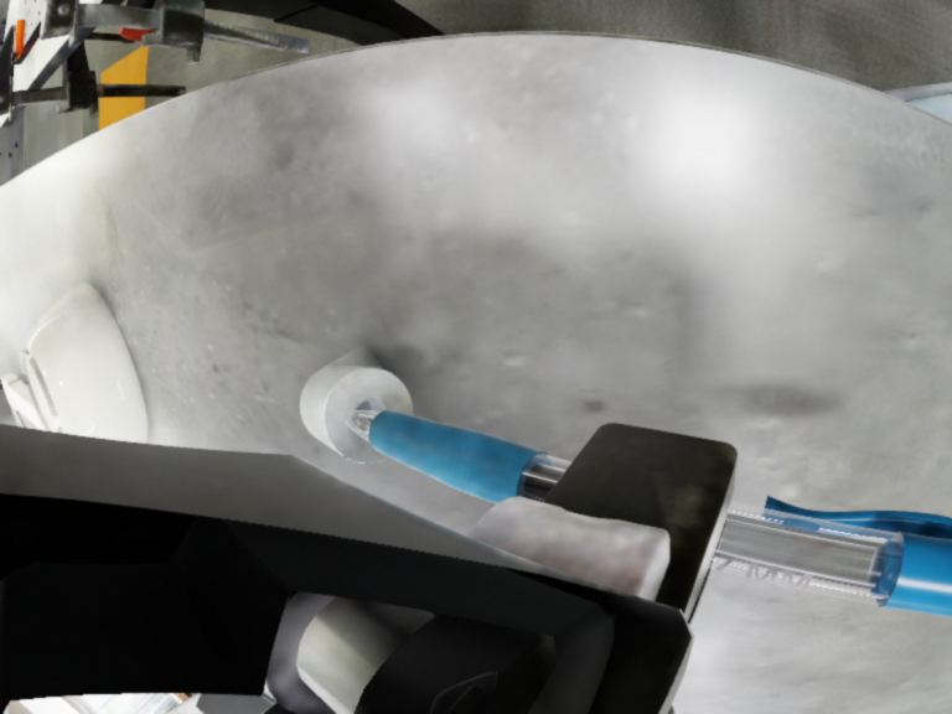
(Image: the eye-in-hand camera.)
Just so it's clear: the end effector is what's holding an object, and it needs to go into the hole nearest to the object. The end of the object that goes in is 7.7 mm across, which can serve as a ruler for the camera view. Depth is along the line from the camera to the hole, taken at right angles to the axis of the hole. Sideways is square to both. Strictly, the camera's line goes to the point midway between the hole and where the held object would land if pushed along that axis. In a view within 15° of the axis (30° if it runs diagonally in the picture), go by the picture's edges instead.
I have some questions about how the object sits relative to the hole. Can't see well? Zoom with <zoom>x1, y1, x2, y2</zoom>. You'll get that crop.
<zoom>240, 330, 430, 520</zoom>
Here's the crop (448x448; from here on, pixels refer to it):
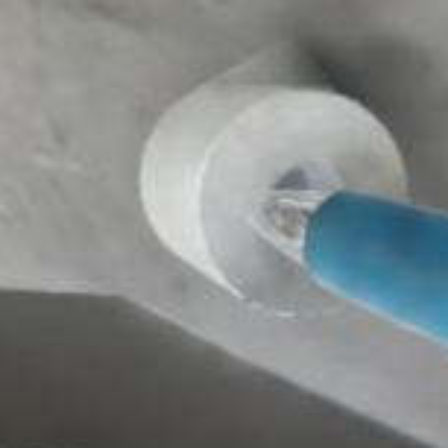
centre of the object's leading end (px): x=258, y=207
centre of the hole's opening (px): x=307, y=203
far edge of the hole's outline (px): x=345, y=217
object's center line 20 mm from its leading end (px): x=380, y=253
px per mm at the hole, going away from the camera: 8.4
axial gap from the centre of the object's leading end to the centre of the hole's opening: 2.0 mm
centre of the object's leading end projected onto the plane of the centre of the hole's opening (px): x=252, y=204
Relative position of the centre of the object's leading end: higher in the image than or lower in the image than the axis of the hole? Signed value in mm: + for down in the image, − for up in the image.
2.1
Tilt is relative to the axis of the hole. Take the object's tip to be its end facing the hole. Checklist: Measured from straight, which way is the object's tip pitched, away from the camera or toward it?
The tip is pitched 17° toward the camera.
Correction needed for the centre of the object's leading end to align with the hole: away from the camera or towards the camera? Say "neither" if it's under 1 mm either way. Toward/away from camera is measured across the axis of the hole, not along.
away
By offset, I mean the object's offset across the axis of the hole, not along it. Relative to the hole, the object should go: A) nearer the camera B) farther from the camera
B
